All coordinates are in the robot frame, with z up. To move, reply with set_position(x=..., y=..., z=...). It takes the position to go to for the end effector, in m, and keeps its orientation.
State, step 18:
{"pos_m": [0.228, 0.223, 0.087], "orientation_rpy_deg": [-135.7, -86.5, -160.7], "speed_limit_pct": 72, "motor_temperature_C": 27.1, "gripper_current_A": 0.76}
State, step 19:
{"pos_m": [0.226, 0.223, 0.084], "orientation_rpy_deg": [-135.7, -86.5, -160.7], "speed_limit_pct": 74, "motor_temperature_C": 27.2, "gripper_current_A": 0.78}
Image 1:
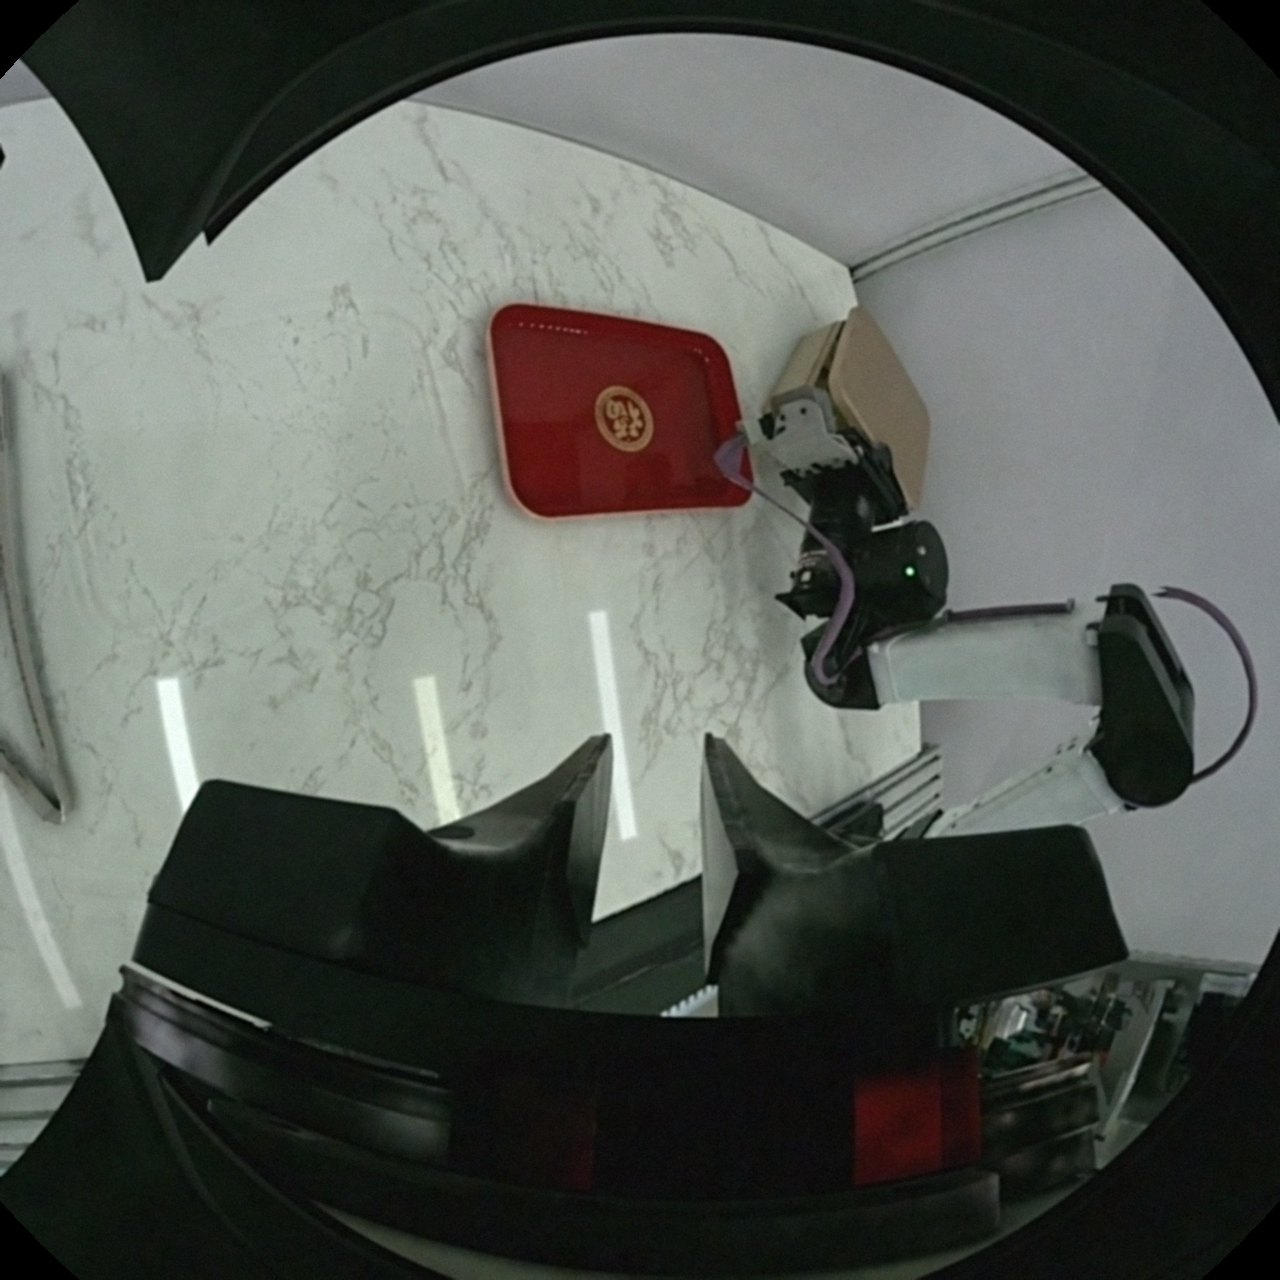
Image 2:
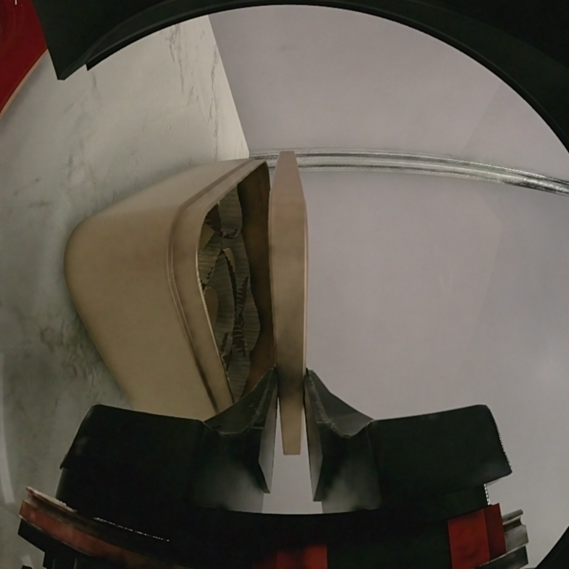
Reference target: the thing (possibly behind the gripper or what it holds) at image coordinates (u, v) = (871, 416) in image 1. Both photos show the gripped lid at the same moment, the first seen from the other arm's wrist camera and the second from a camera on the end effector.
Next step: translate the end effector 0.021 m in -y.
set_position(x=0.226, y=0.202, z=0.084)
